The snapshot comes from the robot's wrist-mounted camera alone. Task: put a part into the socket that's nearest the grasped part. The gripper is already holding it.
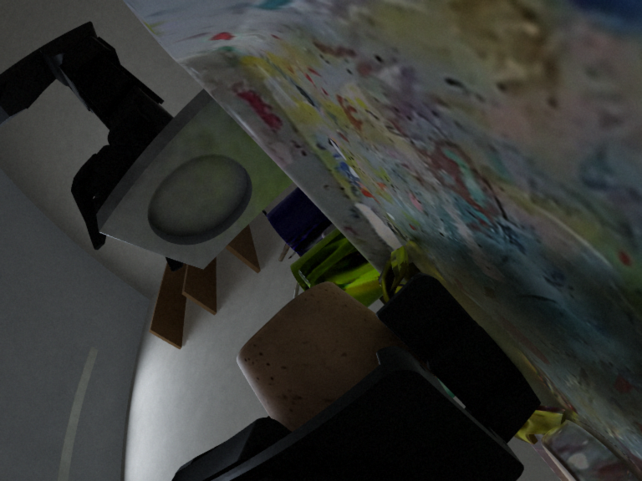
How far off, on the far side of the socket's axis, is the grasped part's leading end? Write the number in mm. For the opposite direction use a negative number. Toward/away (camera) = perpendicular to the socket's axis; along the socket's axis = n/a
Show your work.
Leading end at (285, 321), socket at (202, 204)
Gap along the axis ≈ 107.0 mm
Pushed straight in, it lands at (213, 212)
Its miss has a component of 12.4 px away from the camera
Scale that way ≈ 0.88 px/mm
Offset = 12.4 / 0.88 = 14.1 mm
Final answer: 14.1
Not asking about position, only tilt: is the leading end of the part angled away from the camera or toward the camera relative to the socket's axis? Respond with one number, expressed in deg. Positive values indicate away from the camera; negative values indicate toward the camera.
-6
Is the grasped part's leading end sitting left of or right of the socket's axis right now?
Right
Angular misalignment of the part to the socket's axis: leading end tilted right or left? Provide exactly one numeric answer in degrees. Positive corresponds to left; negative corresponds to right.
6
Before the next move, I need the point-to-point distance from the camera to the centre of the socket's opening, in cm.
22.2 cm
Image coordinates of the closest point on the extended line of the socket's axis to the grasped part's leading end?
(275, 320)
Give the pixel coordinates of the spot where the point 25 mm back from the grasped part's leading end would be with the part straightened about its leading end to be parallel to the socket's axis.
(309, 354)
